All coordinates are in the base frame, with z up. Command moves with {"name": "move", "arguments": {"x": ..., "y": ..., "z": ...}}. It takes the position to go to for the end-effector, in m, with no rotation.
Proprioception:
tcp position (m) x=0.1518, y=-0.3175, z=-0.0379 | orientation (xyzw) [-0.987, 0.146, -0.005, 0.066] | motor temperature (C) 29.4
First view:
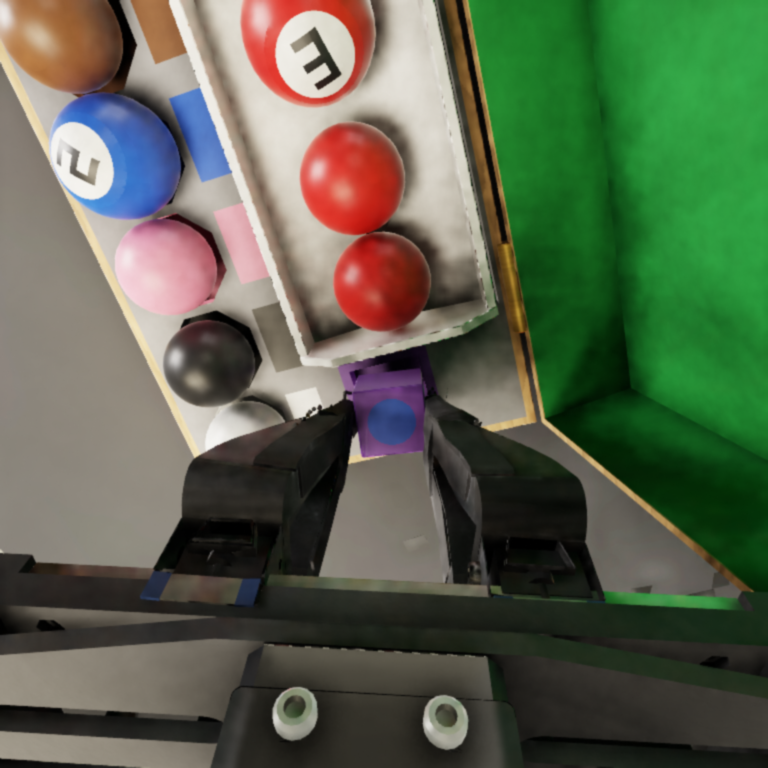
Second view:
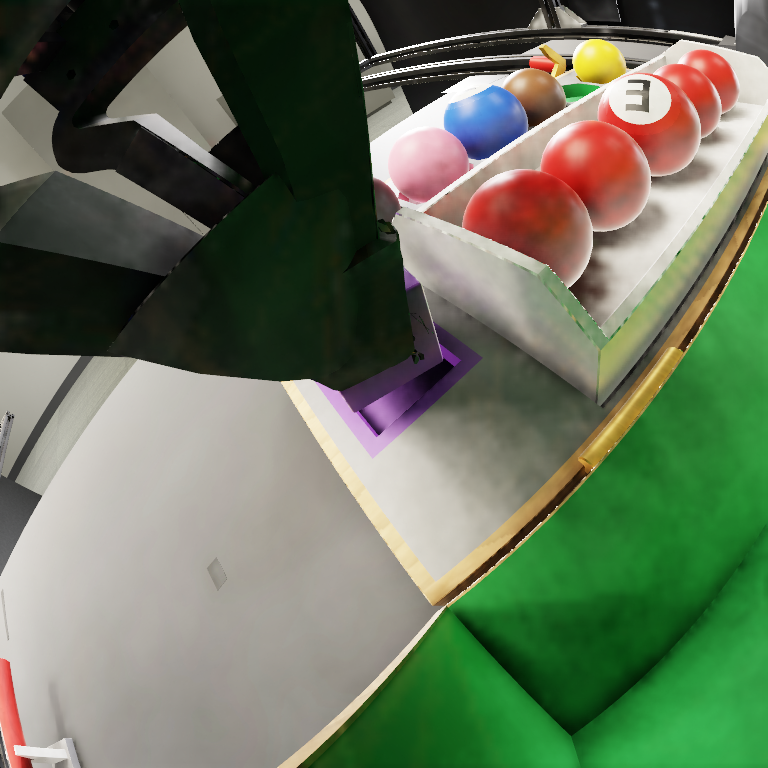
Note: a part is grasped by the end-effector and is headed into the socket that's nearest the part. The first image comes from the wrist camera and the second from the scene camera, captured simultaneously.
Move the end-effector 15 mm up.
{"name": "move", "arguments": {"x": 0.1518, "y": -0.3175, "z": -0.0229}}
